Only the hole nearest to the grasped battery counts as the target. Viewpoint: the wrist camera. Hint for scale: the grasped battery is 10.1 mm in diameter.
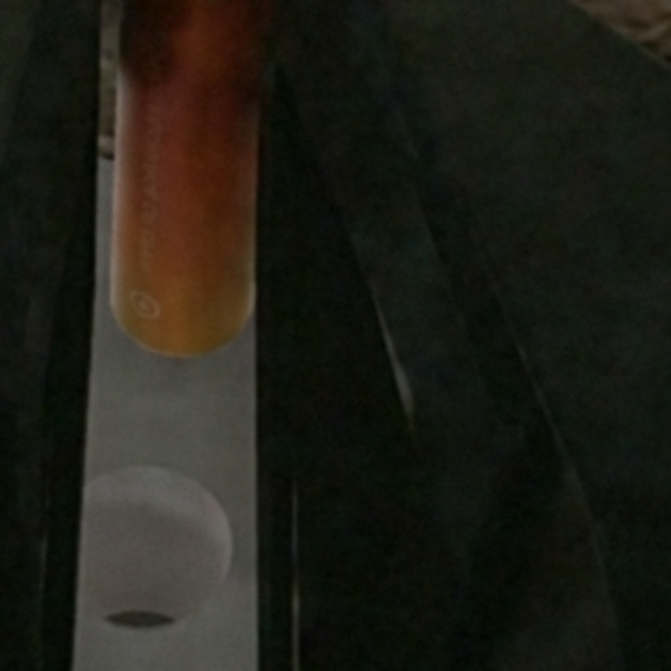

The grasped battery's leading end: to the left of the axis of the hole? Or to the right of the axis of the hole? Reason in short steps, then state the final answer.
Leading end at [181, 310], hole at [142, 544]
Gap along the axis ≈ 30.0 mm
Pushed straight in, it lands at [168, 520]
Its miss has a component of 24.3 px to the right
Scale that way ≈ 12.11 px/mm
Offset = 24.3 / 12.11 = 2.0 mm
Final answer: right
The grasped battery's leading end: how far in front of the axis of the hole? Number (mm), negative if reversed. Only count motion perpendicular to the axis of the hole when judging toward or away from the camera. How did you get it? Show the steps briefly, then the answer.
Leading end at [181, 310], hole at [142, 544]
Gap along the axis ≈ 30.0 mm
Pushed straight in, it lands at [168, 520]
Its miss has a component of 25.3 px away from the viewer
Scale that way ≈ 10.89 px/mm
Offset = 25.3 / 10.89 = 2.3 mm
Final answer: -2.3
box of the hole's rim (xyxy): [52, 466, 231, 628]
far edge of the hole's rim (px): [147, 466]
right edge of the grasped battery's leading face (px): [250, 313]
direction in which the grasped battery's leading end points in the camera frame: [-0.10, 0.68, 0.73]
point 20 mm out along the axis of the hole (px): [148, 412]
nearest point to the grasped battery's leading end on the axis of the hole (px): [151, 336]
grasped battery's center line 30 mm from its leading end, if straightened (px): [199, 19]
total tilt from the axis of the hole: 1°
